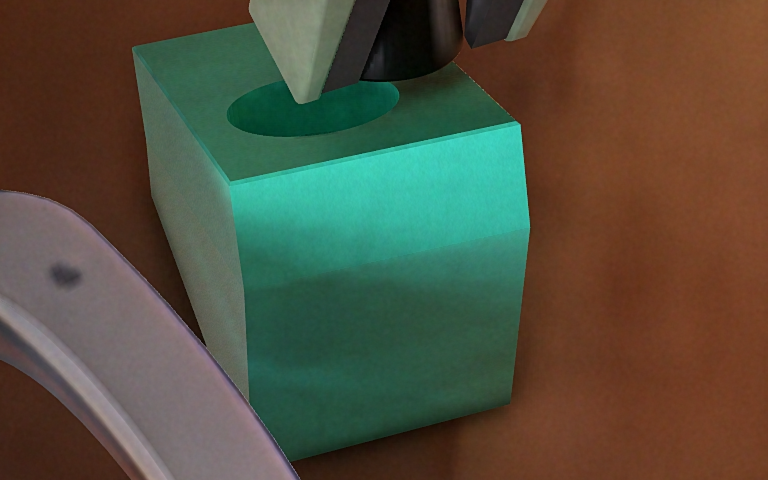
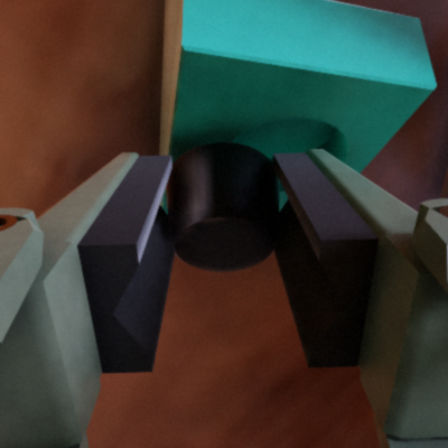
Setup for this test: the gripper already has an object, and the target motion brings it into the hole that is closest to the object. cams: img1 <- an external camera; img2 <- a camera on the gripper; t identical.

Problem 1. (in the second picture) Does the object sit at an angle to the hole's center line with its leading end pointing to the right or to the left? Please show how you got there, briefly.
Leading end at (222, 183)
10 mm back along its center line: (223, 214)
If it were straight, that would be at (223, 218)
The difference has a component of 1.2 px to the right
At about 4.06 px/mm, that's 1.2 / 4.06 = 0.3 mm
Its rear end leans asin(0.3 / 10) = 2° that way, so its leading end points to the left
Answer: Left

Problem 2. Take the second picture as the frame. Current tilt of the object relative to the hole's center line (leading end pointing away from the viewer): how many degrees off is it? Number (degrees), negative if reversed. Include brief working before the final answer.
Leading end at (222, 183)
10 mm back along its center line: (223, 214)
If it were straight, that would be at (223, 218)
The difference has a component of 3.2 px toward the viewer
At about 1.94 px/mm, that's 3.2 / 1.94 = 1.6 mm
Its rear end leans asin(1.6 / 10) = 9° that way, so its leading end points away from the viewer
Answer: 9
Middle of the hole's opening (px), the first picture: (312, 104)
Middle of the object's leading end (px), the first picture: (386, 45)
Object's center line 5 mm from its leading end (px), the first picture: (385, 21)
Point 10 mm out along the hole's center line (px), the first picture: (306, 53)
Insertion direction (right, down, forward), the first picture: [0.11, 0.91, 0.40]
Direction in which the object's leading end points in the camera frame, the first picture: [0.04, 0.84, 0.53]
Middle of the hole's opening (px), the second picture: (285, 159)
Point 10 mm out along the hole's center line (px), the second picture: (287, 192)
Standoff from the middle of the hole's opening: 7.1 mm
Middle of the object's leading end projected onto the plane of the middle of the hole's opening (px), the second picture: (222, 160)
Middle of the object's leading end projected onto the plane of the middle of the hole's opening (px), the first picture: (390, 81)

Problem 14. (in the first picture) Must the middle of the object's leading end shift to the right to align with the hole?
No

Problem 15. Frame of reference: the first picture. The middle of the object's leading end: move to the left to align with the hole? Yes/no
Yes

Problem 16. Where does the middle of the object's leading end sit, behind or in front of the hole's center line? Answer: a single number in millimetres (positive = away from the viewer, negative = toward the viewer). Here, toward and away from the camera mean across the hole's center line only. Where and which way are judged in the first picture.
7.3
